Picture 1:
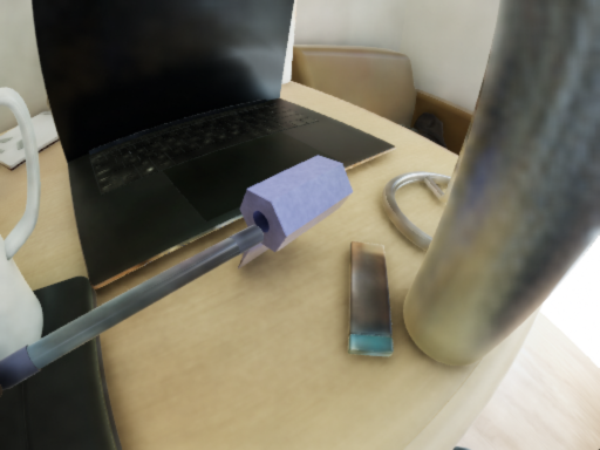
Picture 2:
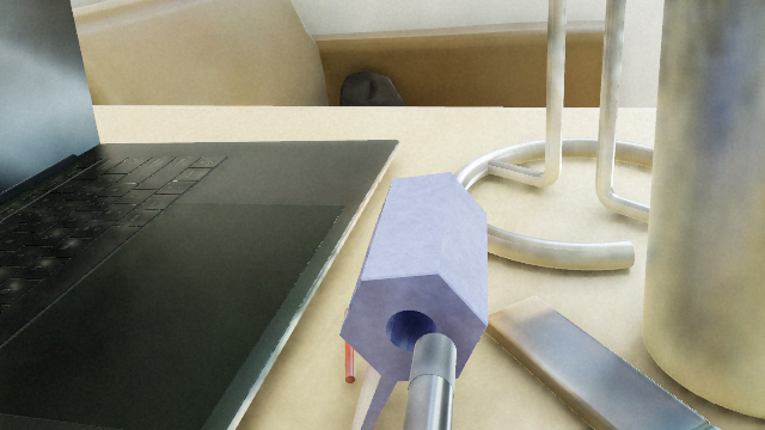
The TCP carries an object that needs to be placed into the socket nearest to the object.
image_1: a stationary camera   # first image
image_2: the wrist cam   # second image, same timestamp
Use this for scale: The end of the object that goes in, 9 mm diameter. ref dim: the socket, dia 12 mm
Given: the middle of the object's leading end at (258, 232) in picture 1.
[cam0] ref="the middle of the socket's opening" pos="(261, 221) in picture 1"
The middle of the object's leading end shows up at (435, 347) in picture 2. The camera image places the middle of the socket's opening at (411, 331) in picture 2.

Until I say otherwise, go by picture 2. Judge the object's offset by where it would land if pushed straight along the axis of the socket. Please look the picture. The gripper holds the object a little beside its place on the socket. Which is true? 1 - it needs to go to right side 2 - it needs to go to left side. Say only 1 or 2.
2
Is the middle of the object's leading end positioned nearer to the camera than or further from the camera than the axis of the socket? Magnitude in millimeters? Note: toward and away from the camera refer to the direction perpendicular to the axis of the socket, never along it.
nearer, 2 mm
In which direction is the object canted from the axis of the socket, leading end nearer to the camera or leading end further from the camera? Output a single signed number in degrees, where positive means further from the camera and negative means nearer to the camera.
6
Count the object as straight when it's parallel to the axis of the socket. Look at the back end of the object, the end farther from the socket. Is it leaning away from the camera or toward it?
Toward it
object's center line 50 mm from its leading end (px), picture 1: (165, 283)
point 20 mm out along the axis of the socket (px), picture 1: (228, 240)
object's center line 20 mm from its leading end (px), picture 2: (429, 409)
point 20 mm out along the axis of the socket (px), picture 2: (401, 393)
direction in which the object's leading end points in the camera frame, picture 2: [0.14, -0.38, 0.92]
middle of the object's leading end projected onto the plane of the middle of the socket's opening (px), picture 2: (437, 328)
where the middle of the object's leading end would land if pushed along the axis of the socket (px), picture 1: (269, 226)
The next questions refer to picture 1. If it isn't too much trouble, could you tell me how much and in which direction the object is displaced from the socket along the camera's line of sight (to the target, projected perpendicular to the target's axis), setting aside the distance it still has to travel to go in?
5 mm toward the camera
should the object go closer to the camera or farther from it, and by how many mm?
farther from the camera, 5 mm
